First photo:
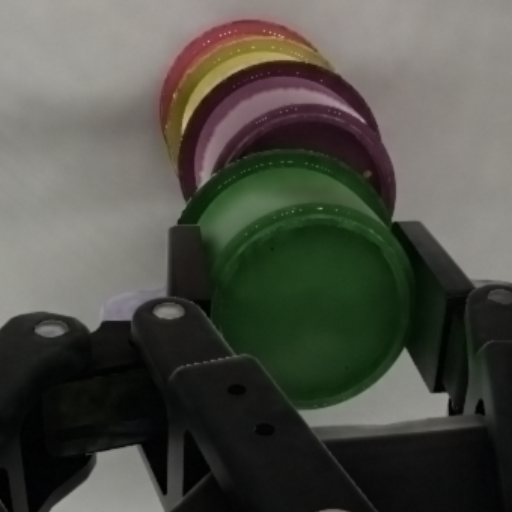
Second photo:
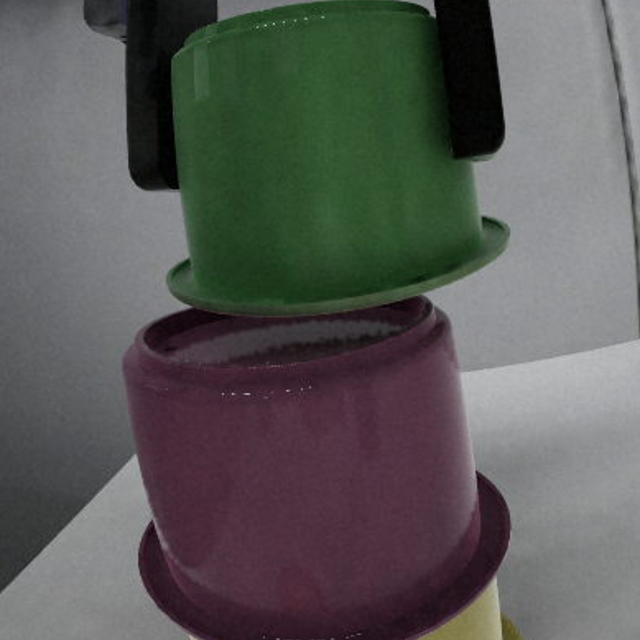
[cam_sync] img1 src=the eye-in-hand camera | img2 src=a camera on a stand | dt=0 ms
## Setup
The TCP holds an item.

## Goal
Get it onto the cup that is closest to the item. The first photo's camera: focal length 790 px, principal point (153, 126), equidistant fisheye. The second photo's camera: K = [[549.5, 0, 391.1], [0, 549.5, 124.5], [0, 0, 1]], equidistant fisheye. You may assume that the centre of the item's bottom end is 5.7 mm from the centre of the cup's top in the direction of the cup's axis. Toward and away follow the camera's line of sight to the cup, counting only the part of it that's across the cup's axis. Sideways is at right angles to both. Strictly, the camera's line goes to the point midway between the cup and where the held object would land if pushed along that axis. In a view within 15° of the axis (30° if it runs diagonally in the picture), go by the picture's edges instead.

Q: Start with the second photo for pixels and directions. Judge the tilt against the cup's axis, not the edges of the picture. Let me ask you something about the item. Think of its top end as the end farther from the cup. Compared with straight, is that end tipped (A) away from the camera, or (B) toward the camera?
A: B
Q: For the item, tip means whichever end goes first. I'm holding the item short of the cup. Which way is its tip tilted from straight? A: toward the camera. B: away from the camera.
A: B
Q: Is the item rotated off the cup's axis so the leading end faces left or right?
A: right
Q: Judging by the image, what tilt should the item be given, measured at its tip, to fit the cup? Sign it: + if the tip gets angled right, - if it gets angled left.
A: -2°
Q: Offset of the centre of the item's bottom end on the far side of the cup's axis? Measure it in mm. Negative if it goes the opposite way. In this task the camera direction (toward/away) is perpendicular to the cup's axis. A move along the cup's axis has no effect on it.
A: 10.5
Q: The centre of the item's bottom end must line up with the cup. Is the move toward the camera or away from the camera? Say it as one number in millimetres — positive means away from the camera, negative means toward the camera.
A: -10.5
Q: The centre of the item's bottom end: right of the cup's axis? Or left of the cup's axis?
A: right
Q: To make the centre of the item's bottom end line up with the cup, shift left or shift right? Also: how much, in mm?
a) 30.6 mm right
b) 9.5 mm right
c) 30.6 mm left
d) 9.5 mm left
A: d
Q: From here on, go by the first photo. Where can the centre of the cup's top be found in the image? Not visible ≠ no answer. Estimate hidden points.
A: (305, 202)
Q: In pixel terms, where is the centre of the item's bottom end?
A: (283, 262)
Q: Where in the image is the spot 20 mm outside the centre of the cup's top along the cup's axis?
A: (321, 230)
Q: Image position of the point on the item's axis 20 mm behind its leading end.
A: (298, 289)
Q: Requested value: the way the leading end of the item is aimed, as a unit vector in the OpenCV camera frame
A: [0.00, -0.11, 0.99]
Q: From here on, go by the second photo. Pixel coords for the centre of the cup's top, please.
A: (282, 317)
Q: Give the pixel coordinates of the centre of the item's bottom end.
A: (338, 260)
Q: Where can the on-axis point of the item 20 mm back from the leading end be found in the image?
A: (320, 136)
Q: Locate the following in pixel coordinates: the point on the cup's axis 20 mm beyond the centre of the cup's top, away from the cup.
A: (265, 177)
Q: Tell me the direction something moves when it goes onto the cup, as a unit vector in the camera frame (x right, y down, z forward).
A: [0.11, 0.99, -0.09]
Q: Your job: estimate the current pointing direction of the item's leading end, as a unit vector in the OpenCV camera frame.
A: [0.13, 0.99, 0.01]
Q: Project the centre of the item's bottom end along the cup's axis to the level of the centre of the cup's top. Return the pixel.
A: (343, 294)
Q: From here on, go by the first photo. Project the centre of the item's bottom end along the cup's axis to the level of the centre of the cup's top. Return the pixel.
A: (280, 254)
